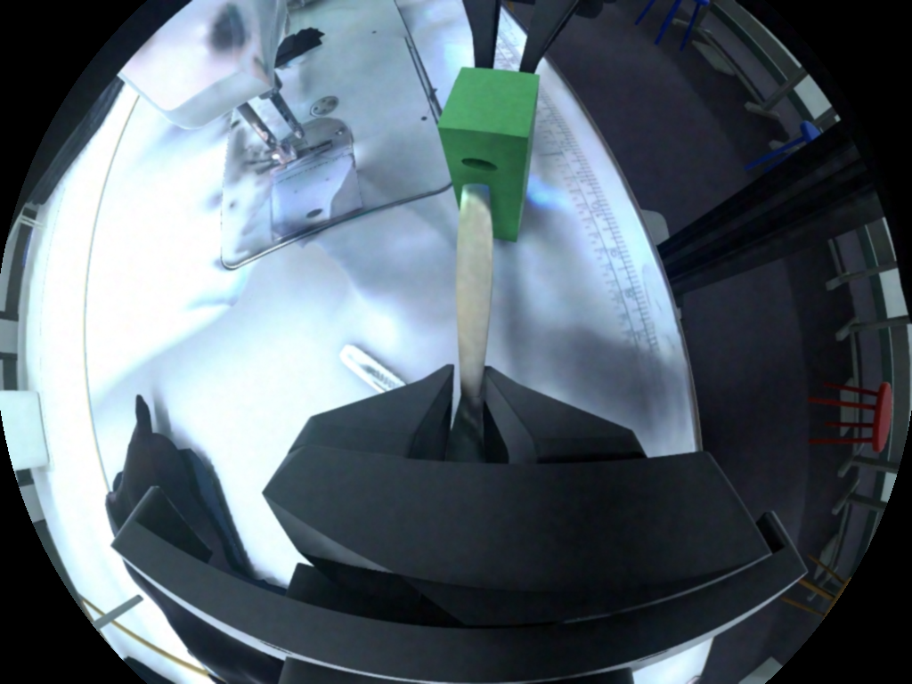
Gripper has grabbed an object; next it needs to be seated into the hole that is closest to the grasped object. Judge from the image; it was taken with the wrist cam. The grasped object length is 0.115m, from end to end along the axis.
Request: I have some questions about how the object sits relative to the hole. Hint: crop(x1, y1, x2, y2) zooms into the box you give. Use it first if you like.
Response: crop(390, 130, 570, 310)
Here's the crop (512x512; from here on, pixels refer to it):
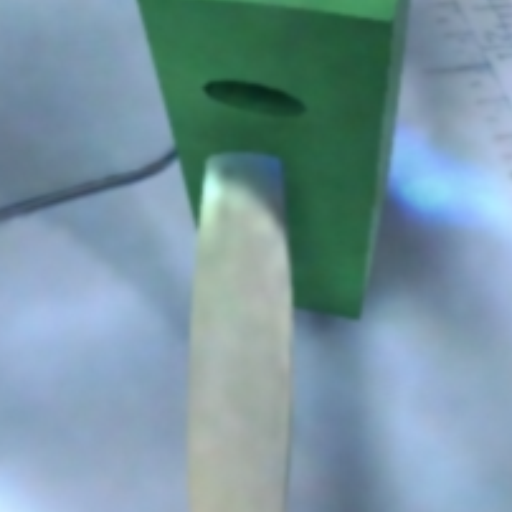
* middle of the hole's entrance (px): x=254, y=98
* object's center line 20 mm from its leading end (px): x=242, y=293
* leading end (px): x=244, y=160
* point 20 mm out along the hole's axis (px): x=219, y=225
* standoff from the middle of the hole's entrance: 5 mm
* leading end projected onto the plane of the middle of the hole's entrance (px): x=252, y=129

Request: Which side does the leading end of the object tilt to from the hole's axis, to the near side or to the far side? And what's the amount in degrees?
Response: 1° to the far side
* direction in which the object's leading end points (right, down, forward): [0.03, -1.00, 0.07]

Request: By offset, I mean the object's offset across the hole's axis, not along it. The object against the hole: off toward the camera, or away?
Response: away

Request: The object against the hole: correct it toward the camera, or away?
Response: toward the camera

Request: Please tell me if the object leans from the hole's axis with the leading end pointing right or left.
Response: left

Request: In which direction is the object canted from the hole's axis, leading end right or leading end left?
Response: left
